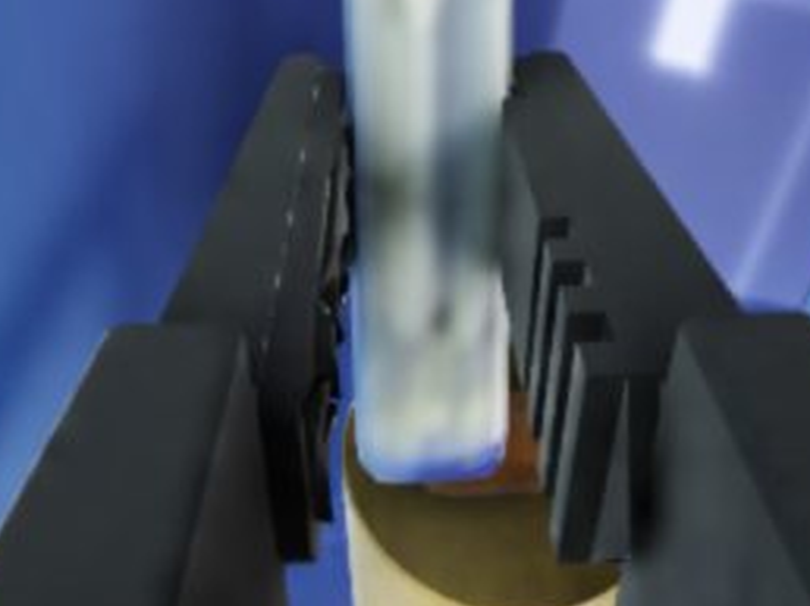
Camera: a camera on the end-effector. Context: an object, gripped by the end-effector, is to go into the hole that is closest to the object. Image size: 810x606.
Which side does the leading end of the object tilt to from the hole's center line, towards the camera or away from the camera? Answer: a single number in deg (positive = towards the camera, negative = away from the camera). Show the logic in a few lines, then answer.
If it were straight, the object would be seen about 35° from end-on
It's seen about 53° from end-on
Its rear end leans 53 - 35 = 18° away from the camera, so its leading end points towards the camera
Answer: 18

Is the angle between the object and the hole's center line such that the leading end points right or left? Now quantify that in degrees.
3 degrees right

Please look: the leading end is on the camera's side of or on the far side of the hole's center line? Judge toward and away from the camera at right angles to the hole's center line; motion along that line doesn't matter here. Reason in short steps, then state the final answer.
Leading end at (430, 460), hole at (501, 439)
Gap along the axis ≈ 1.1 mm
Pushed straight in, it lands at (430, 467)
Its miss has a component of 34.8 px towards the camera
Scale that way ≈ 9.01 px/mm
Offset = 34.8 / 9.01 = 3.9 mm
Answer: camera's side

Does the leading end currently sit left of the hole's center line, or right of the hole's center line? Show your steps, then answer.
Leading end at (430, 460), hole at (501, 439)
Gap along the axis ≈ 1.1 mm
Pushed straight in, it lands at (430, 467)
Its miss has a component of 69.3 px left
Scale that way ≈ 9.9 px/mm
Offset = 69.3 / 9.9 = 7.0 mm
Answer: left

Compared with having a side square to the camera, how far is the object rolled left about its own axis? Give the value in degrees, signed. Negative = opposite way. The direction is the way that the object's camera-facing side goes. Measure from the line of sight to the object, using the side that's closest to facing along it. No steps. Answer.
-4

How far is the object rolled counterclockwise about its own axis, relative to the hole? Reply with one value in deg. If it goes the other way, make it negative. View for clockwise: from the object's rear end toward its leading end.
-1

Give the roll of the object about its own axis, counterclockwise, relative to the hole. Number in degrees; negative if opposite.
-1

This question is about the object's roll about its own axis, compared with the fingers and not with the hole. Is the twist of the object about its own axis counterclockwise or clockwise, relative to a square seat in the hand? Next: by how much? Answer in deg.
2 degrees counterclockwise
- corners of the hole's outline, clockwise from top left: (421, 401), (562, 393), (589, 481), (430, 491)
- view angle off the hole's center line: 37 degrees
